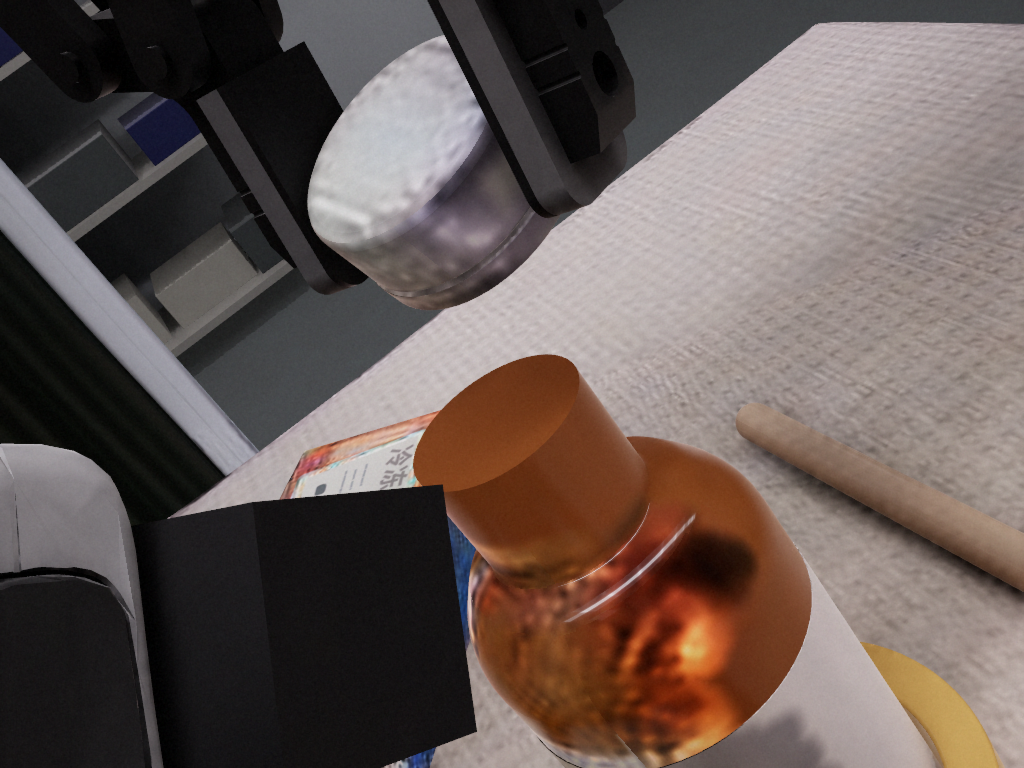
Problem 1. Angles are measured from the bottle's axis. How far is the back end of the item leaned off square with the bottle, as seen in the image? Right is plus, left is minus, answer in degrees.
-12.9°
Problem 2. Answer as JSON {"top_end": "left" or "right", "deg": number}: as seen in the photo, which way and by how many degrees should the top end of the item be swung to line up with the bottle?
{"top_end": "right", "deg": 12.9}
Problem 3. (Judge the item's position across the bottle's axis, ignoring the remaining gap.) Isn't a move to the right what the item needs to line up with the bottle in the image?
No
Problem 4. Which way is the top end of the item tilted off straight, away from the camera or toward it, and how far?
Toward the camera, 14.8 degrees
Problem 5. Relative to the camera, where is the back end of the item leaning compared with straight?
Toward the camera
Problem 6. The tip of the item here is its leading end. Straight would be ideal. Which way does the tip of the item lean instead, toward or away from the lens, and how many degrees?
Away from the lens, 14.8°
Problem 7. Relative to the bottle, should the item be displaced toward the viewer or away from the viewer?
Toward the viewer
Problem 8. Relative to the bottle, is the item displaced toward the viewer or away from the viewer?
Away from the viewer
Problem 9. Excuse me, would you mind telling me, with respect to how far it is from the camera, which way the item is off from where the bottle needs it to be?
Too far from the camera
